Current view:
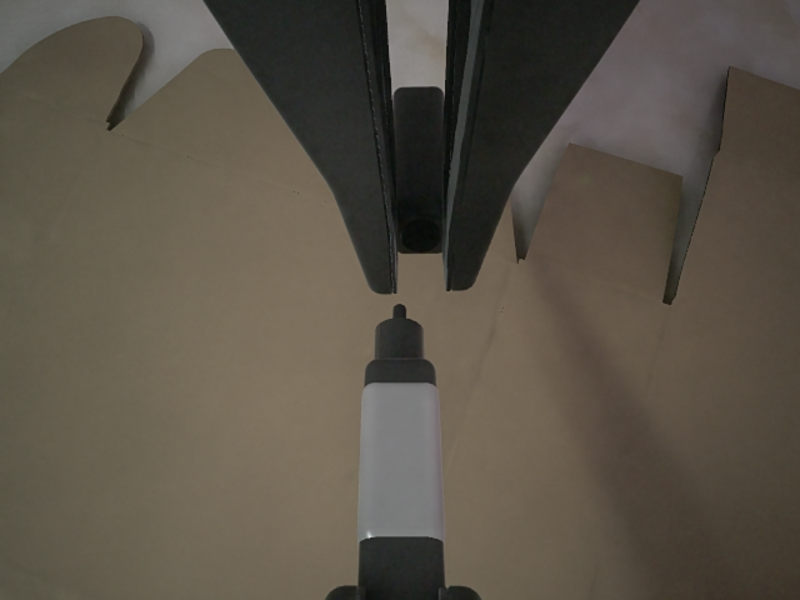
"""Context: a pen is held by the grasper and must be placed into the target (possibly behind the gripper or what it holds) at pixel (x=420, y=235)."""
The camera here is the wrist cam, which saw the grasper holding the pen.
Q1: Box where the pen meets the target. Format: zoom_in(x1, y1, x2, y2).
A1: zoom_in(200, 160, 610, 570)
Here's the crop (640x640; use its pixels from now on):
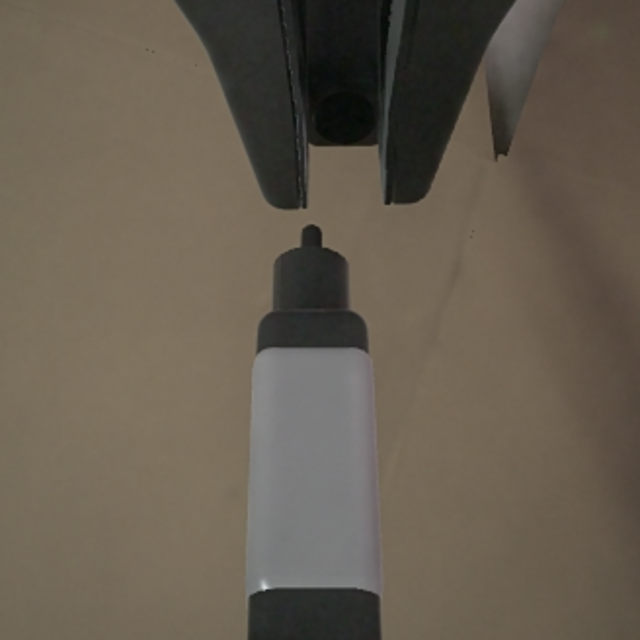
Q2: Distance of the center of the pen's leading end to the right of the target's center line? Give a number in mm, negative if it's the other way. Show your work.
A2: Leading end at [311, 226], target at [344, 117]
Gap along the axis ≈ 20.2 mm
Pushed straight in, it lands at [311, 101]
Its miss has a component of 33.4 px to the left
Scale that way ≈ 7.26 px/mm
Offset = 33.4 / 7.26 = 4.6 mm
So: -4.6
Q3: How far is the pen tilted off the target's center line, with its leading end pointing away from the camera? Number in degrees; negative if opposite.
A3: 7
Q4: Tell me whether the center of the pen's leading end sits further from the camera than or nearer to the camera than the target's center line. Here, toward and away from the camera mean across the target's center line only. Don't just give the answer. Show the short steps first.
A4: Leading end at [311, 226], target at [344, 117]
Gap along the axis ≈ 20.2 mm
Pushed straight in, it lands at [311, 101]
Its miss has a component of 16.6 px nearer to the camera
Scale that way ≈ 4.53 px/mm
Offset = 16.6 / 4.53 = 3.7 mm
So: nearer
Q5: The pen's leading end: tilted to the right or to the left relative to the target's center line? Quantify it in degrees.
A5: 0 deg
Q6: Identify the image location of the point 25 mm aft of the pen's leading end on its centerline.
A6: [312, 399]
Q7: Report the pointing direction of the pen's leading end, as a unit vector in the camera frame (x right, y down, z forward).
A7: [-0.01, -0.77, 0.64]
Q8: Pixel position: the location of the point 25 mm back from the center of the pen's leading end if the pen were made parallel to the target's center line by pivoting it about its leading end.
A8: [311, 411]
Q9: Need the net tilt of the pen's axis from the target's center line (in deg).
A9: 7 deg
